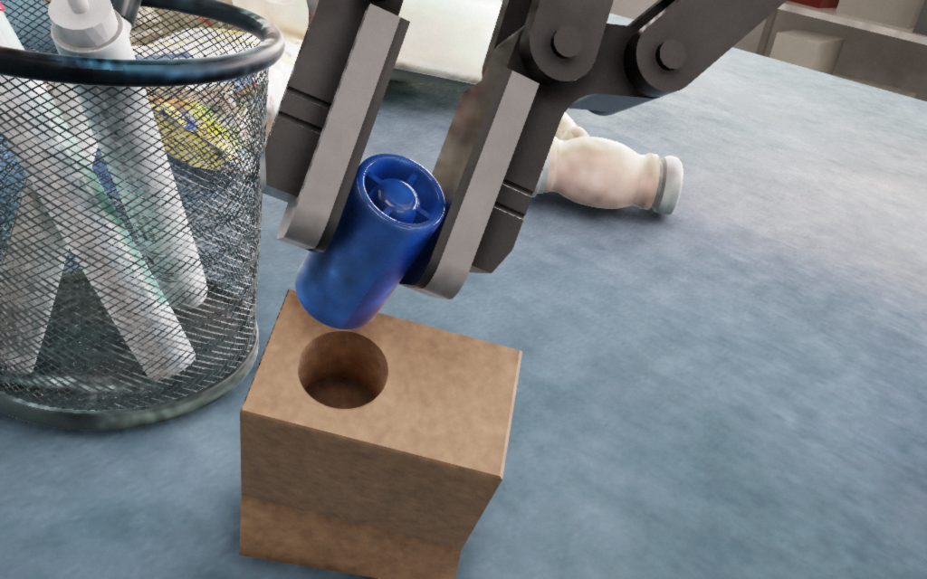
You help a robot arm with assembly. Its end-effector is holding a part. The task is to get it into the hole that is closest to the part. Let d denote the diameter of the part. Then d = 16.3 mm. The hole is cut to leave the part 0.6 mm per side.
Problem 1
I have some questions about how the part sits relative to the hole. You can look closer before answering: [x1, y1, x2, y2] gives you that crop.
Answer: [90, 120, 490, 520]
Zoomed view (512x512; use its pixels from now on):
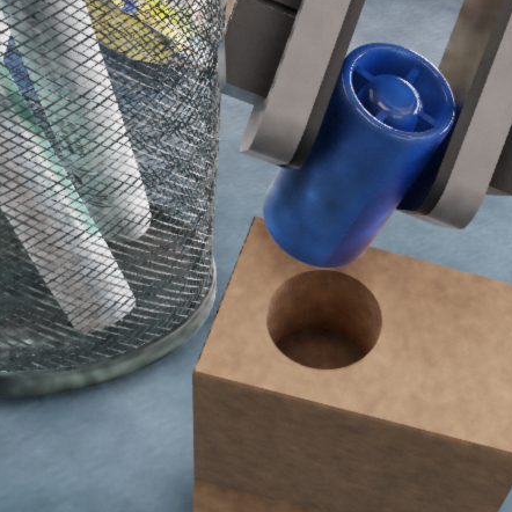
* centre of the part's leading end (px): (317, 219)
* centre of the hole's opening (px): (324, 318)
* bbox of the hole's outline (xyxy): [266, 270, 382, 369]
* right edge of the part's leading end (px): (370, 235)
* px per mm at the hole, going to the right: 6.7
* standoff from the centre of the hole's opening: 16 mm
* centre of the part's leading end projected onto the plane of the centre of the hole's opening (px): (308, 280)
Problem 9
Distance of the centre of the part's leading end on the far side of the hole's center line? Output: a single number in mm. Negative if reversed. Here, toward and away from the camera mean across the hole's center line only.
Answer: 6
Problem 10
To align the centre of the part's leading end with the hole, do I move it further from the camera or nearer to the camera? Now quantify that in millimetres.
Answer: nearer, 6 mm
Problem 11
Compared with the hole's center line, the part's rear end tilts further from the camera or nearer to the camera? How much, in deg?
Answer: nearer, 1 degree
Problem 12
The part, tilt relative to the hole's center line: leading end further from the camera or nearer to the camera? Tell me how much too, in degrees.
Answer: further, 1 degree
